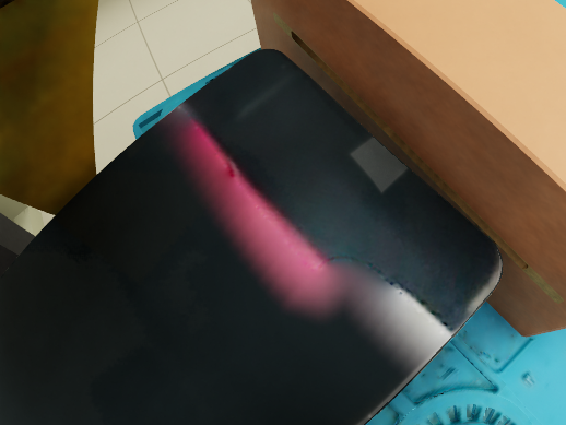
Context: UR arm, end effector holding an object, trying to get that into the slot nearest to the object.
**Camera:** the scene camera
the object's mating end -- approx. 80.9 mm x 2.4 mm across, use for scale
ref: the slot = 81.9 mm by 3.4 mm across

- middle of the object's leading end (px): (374, 135)
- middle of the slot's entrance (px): (389, 132)
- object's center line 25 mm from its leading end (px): (286, 210)
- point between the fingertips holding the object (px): (140, 351)
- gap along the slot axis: 3.0 mm
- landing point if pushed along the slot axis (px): (384, 128)
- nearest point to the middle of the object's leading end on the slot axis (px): (378, 139)
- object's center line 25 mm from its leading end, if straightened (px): (279, 201)
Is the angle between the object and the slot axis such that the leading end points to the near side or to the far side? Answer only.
near side
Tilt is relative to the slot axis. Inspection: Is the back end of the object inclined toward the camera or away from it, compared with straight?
The back end is inclined 2° away from the camera.
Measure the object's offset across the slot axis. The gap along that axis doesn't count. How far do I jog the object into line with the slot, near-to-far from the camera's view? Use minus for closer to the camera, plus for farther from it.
-1.0 mm
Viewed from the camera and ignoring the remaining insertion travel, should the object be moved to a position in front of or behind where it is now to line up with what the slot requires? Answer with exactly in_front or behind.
in_front
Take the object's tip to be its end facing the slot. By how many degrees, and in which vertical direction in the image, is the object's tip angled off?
5° up
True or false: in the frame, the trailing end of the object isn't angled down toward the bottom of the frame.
False
